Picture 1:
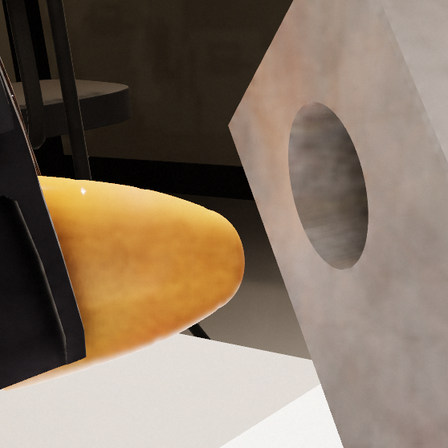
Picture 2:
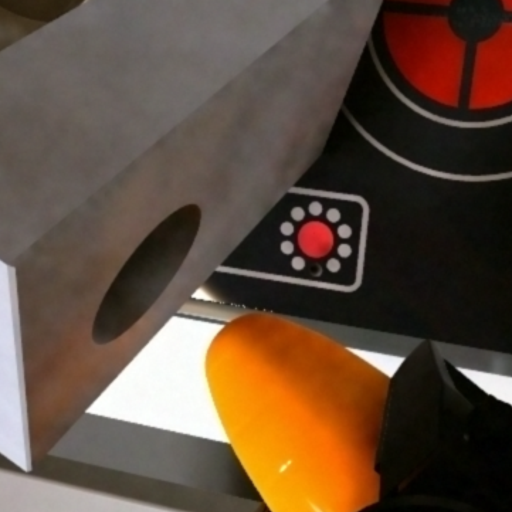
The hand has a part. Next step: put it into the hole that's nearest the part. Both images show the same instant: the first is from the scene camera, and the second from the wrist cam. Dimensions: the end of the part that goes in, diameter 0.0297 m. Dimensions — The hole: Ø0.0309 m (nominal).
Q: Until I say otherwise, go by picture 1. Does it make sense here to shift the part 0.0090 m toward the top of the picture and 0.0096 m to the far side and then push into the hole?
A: No. That move goes the wrong way. Tilt the part's tail end 6.9° toward the bottom of the picture and 8.6° to the near side, pivoting on its leading end. Shift the part 0.0090 m toward the top of the picture and 0.0096 m to the near side. Then slide it straight in.
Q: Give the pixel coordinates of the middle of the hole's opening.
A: [325, 186]
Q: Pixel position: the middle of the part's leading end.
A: [242, 255]
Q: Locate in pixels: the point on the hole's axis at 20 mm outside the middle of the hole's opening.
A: [222, 208]
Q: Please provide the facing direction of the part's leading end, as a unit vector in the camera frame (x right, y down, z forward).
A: [0.94, -0.09, 0.33]
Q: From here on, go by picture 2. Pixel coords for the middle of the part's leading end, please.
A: [222, 329]
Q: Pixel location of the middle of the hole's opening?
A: [149, 274]
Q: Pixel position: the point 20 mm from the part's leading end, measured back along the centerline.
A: [292, 401]
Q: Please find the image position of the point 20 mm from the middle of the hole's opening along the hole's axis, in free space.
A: [238, 334]
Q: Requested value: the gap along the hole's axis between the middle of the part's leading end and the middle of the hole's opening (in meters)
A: 0.0149
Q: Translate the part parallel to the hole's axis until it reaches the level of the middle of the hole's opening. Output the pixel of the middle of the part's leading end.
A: [162, 288]
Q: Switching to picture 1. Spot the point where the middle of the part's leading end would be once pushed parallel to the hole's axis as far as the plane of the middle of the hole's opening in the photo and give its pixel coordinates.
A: [315, 238]
